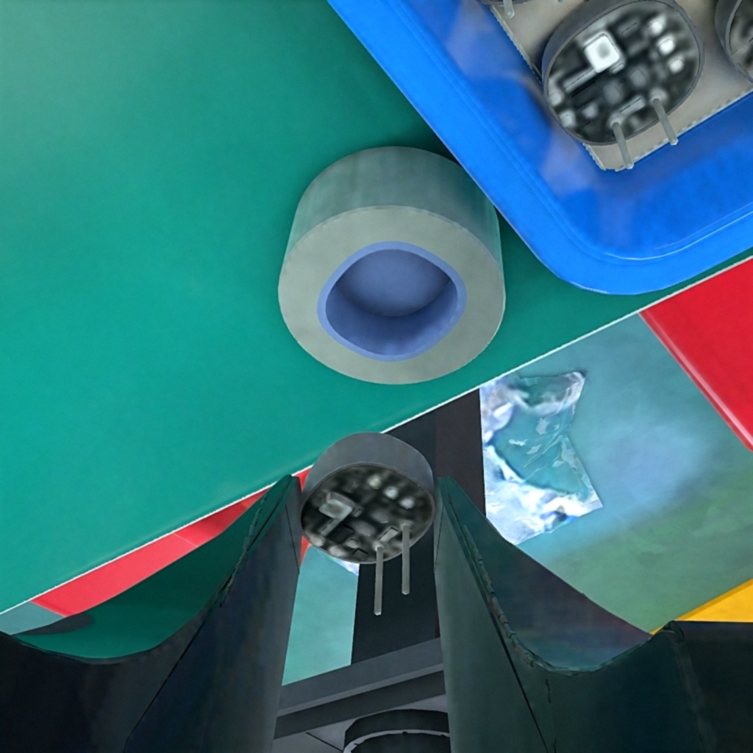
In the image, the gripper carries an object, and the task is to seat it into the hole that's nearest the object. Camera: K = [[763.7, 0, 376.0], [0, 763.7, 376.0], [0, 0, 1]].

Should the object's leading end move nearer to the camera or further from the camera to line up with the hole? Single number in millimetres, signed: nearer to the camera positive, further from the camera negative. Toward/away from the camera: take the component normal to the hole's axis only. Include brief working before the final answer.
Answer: Leading end at (367, 479), hole at (390, 305)
Gap along the axis ≈ 33.1 mm
Pushed straight in, it lands at (377, 367)
Its miss has a component of 63.1 px further from the camera
Scale that way ≈ 3.29 px/mm
Offset = 63.1 / 3.29 = 19.2 mm
Answer: +19.2

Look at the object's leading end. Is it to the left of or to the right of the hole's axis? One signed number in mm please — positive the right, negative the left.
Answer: -1.8

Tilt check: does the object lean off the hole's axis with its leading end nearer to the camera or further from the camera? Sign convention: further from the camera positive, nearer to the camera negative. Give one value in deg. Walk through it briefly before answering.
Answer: If it were straight, the object would be seen about 52° from end-on
It's seen about 44° from end-on
Its rear end leans 52 - 44 = 8° nearer to the camera, so its leading end points further from the camera
Answer: +8
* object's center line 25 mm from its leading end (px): (361, 576)
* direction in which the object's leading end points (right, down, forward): [0.04, -0.58, 0.81]
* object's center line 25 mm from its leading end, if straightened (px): (358, 588)
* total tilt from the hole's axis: 9°
